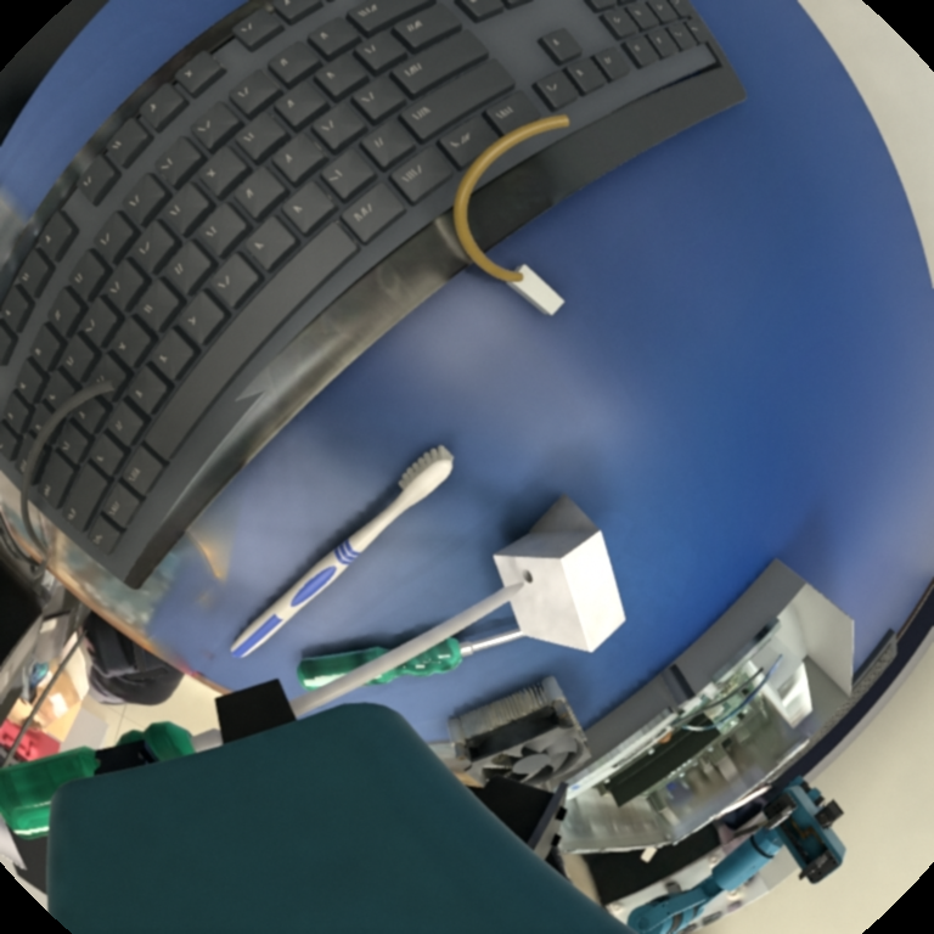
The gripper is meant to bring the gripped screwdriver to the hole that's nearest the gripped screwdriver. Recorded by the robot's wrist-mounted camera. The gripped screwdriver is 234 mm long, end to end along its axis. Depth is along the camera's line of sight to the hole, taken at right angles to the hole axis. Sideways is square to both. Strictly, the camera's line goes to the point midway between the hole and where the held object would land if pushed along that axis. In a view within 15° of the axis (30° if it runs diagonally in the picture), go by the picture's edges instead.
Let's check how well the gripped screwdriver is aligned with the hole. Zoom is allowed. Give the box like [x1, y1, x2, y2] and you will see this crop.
[460, 510, 590, 640]
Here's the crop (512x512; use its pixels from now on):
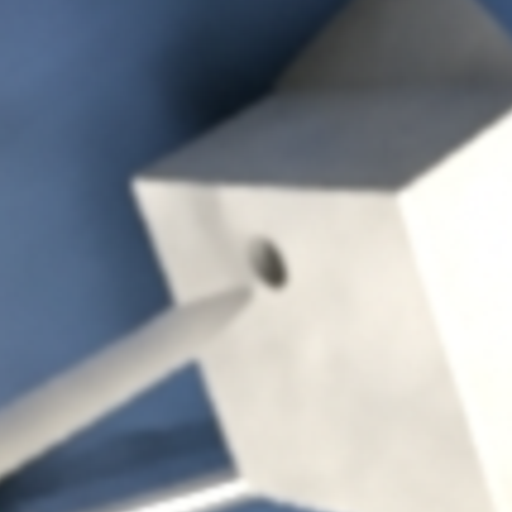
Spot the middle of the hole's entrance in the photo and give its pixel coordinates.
(267, 262)
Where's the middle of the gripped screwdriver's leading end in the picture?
(249, 292)
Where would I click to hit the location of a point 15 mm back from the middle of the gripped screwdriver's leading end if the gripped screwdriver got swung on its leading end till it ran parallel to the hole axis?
(155, 353)
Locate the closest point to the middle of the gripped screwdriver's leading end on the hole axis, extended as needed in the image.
(260, 266)
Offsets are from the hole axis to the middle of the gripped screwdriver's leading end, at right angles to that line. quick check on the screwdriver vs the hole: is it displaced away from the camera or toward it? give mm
away from the camera, 5.0 mm
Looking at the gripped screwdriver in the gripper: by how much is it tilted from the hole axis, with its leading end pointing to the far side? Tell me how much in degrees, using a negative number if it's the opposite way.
6.7
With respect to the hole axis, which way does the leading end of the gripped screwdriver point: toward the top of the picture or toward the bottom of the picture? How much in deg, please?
Down, 1.5°
